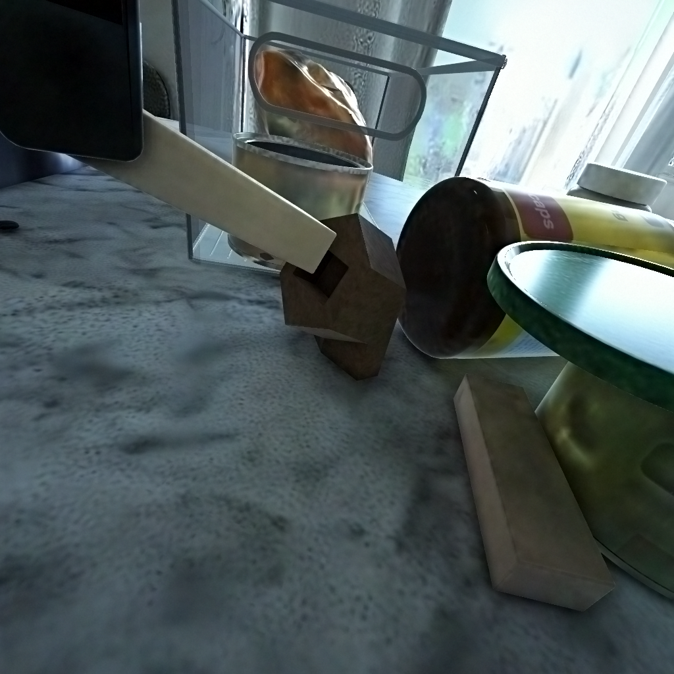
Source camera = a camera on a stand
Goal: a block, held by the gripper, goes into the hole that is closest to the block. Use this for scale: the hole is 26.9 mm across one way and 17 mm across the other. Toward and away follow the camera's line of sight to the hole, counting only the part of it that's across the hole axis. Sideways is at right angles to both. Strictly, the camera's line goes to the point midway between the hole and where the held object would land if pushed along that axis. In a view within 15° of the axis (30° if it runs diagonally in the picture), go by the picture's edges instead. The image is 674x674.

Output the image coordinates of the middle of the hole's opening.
[318, 270]
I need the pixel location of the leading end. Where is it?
[307, 240]
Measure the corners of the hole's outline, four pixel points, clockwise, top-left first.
[314, 238], [349, 267], [323, 306], [292, 273]
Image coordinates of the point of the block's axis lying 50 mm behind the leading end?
[155, 154]
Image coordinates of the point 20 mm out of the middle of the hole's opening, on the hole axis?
[278, 249]
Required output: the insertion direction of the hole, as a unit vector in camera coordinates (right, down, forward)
[0.67, 0.24, 0.70]
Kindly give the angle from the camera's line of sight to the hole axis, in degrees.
52 deg
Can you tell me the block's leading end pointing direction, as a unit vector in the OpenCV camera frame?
[0.68, 0.23, 0.70]
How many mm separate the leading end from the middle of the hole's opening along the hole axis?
16 mm
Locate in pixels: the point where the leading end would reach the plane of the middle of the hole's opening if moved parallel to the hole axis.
[340, 259]
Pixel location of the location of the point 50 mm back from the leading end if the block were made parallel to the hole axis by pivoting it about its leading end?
[156, 152]
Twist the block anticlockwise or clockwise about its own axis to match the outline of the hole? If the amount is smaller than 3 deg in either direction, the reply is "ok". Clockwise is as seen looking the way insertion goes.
ok
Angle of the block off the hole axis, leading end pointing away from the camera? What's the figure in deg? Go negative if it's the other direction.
0
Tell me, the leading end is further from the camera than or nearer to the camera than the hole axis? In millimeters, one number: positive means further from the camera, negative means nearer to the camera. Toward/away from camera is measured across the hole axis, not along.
-8
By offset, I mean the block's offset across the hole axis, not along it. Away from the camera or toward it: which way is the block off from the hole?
toward
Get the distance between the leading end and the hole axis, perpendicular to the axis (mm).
11 mm
